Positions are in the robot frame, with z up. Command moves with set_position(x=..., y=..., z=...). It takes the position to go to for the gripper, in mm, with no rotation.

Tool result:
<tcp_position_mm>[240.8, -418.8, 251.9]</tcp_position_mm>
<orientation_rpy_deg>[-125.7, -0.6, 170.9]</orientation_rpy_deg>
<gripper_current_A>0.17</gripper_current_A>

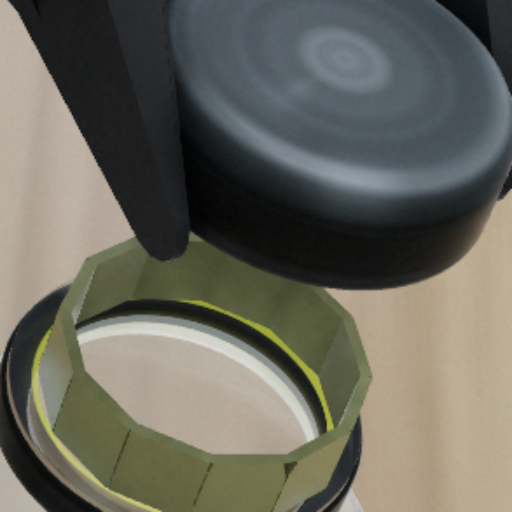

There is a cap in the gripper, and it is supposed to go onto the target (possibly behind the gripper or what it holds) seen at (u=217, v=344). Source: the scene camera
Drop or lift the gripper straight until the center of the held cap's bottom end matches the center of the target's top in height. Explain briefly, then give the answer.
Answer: Now at [240.8, -418.8, 251.9]
Move by [0.0, 0.0, -26.3]
x: 240.8 + 0.0 = 240.8
y: -418.8 + 0.0 = -418.8
z: 251.9 - 26.3 = 225.6
So: set_position(x=240.8, y=-418.8, z=225.6)
